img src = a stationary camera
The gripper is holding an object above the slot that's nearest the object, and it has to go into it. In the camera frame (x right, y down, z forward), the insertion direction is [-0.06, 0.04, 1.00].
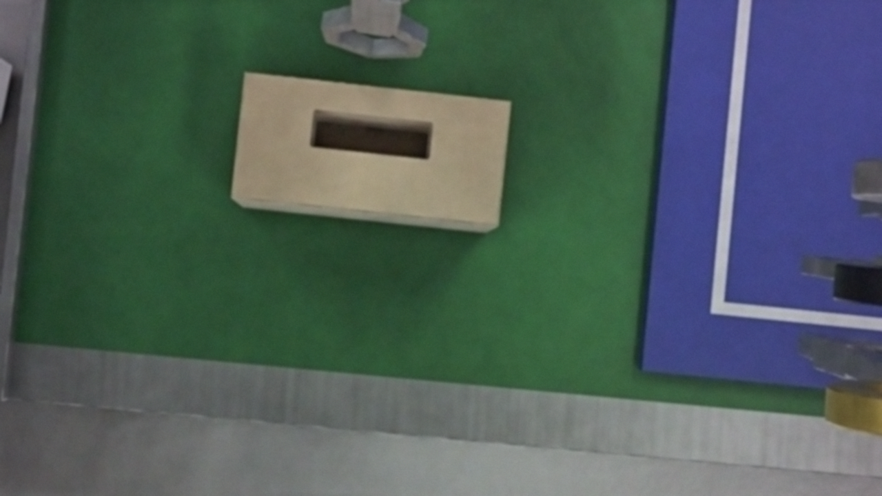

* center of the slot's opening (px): (371, 134)
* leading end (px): (372, 50)
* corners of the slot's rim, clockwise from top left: (313, 109), (433, 122), (429, 159), (309, 146)
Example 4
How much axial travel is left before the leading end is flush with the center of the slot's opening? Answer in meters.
Hard to tell when looking along the axis: about 0.0000 to 0.0270 m. A look from the side would help.
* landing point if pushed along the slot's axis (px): (372, 52)
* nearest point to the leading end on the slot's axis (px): (371, 133)
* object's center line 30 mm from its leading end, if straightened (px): (374, 23)
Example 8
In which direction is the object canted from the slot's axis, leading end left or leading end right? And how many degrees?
left, 1°
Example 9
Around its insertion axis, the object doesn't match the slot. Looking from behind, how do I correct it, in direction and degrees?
Counter-clockwise by 3°
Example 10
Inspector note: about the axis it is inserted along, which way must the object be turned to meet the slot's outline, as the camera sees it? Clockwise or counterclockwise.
counterclockwise
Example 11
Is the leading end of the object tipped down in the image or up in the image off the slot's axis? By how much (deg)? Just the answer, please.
down, 6°
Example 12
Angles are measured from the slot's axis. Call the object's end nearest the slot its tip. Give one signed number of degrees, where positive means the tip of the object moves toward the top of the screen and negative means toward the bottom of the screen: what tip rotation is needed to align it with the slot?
6
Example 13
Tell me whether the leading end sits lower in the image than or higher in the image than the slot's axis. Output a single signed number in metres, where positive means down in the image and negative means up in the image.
-0.0188
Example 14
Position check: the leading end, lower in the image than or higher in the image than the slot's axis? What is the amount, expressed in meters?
higher, 0.0188 m
